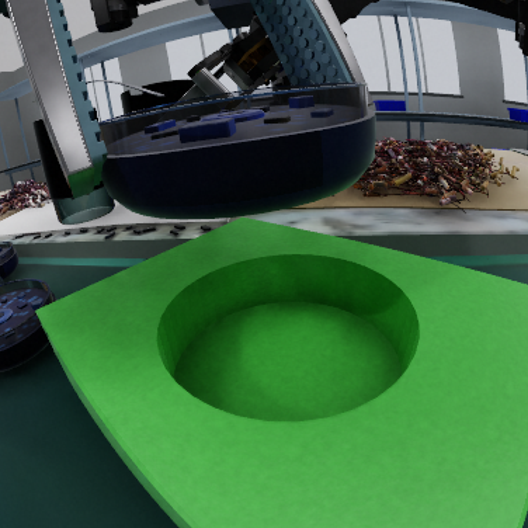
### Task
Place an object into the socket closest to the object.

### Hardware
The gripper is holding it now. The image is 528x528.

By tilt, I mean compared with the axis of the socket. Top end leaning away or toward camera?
toward

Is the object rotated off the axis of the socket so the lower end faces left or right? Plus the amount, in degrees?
1° right

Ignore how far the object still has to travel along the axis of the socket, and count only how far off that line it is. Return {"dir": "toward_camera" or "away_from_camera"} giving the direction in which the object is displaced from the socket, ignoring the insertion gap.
{"dir": "away_from_camera"}

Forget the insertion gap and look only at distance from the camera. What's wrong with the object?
Too far from the camera.

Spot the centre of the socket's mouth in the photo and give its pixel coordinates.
(287, 311)

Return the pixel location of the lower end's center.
(241, 175)

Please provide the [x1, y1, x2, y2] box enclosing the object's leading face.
[123, 148, 363, 227]

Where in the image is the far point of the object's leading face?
(243, 151)

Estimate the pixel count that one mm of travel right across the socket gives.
3.9

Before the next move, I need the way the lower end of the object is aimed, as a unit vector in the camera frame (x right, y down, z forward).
[0.19, 0.87, 0.45]

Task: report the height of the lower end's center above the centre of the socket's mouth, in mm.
33.0

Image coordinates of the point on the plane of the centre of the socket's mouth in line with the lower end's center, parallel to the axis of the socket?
(253, 289)
